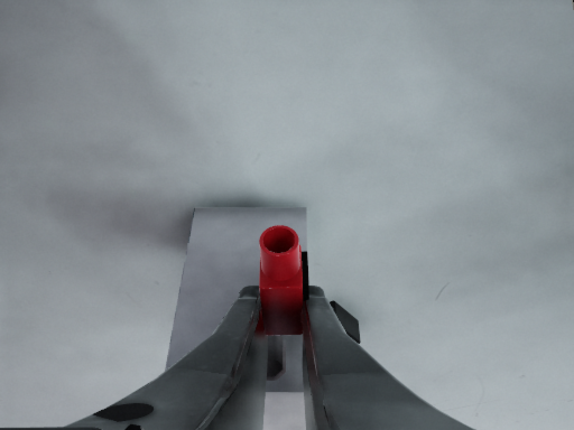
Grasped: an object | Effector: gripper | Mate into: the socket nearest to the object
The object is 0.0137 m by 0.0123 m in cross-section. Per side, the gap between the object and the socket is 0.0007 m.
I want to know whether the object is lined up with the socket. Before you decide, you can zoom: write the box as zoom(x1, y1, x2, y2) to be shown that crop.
zoom(140, 200, 370, 430)
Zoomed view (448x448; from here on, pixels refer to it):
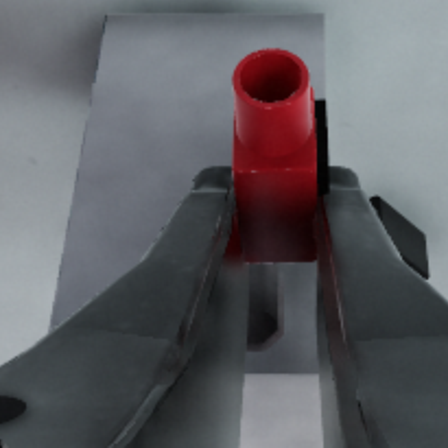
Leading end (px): (285, 220)
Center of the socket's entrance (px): (234, 298)
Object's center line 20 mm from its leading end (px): (280, 140)
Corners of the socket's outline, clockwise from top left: (194, 255), (278, 255), (277, 344), (187, 344)
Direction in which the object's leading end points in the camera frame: [0.03, 0.66, 0.75]
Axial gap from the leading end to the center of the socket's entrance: 20 mm
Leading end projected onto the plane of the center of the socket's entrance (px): (287, 285)
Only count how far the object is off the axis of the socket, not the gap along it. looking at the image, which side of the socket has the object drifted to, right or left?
right
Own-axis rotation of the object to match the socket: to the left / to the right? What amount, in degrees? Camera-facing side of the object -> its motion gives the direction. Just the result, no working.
1° left
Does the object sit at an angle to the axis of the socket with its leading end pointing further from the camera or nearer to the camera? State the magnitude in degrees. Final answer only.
1° further
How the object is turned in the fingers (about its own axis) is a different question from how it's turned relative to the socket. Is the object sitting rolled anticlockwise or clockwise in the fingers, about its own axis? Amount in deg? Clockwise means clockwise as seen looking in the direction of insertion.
1° anticlockwise
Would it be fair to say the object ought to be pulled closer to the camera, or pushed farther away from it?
pulled
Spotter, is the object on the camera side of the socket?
No
